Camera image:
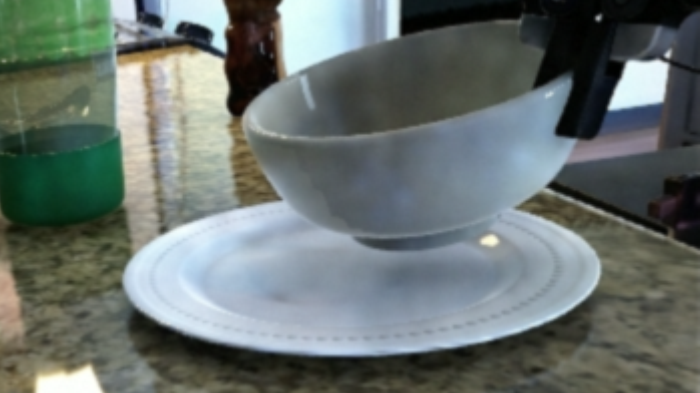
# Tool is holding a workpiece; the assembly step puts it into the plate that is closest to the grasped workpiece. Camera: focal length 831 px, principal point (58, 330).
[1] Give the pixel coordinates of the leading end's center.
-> (422, 219)
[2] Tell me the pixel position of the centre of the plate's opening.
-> (351, 258)
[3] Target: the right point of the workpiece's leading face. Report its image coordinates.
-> (502, 207)
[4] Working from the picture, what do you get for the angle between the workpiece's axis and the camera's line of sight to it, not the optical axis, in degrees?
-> 65.4 degrees
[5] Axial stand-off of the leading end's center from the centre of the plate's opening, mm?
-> 11.0 mm
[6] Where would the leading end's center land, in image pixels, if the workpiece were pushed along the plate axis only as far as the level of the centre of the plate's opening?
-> (422, 243)
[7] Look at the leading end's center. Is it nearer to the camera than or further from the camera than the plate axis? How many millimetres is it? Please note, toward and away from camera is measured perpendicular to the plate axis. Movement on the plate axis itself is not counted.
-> Hard to tell from this view: somewhere between 9.0 mm further and 20.0 mm further. A closer look or another angle would help.
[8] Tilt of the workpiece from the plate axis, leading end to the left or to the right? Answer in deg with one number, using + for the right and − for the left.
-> +7.3
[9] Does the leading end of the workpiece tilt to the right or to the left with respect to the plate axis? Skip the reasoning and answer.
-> Right
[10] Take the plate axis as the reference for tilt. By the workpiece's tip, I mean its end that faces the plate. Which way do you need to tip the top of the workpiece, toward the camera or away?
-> away
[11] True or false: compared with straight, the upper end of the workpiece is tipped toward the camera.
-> True
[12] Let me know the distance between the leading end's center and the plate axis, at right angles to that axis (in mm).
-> 32.9 mm
